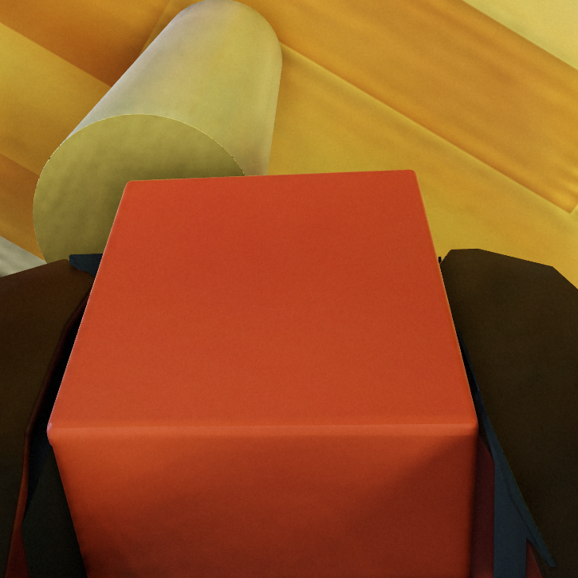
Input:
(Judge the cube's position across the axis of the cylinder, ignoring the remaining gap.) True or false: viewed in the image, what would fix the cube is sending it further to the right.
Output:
False
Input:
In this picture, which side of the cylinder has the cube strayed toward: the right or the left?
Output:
It has strayed toward the right.
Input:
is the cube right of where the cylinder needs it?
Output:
yes
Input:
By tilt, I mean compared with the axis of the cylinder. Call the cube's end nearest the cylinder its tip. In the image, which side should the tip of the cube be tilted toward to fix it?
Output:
Right
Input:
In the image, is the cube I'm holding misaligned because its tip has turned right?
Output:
No
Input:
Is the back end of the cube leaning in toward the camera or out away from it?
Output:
away
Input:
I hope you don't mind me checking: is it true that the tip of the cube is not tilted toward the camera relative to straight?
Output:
No
